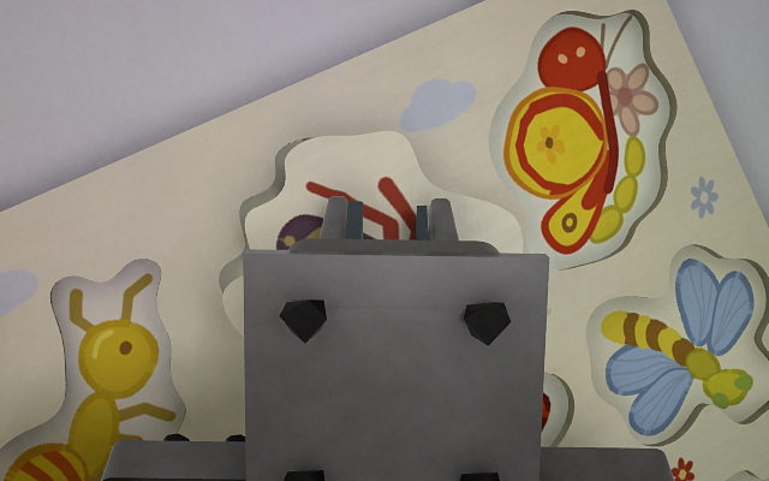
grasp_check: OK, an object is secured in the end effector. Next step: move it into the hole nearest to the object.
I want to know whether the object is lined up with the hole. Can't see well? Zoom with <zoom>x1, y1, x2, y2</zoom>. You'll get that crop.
<zoom>170, 0, 630, 460</zoom>
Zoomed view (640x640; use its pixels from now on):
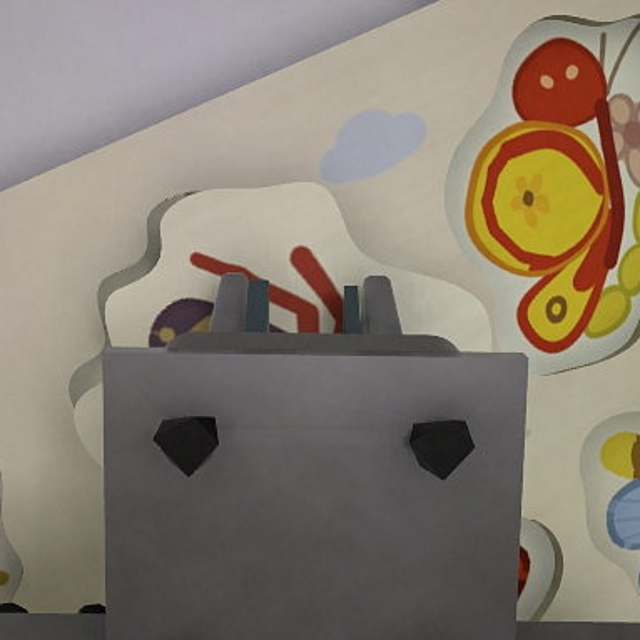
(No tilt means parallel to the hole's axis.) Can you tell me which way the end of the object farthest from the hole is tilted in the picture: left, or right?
Left
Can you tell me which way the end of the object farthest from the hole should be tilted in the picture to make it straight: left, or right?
Right
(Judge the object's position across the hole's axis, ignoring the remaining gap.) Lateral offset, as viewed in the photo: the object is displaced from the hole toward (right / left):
Left
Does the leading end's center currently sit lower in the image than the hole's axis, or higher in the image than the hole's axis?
lower
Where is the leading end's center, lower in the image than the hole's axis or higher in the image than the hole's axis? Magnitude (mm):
4 mm lower
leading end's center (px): (287, 385)
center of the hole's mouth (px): (256, 362)
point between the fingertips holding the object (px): (304, 340)
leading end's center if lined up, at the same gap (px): (302, 360)
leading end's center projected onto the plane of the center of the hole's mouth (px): (243, 384)
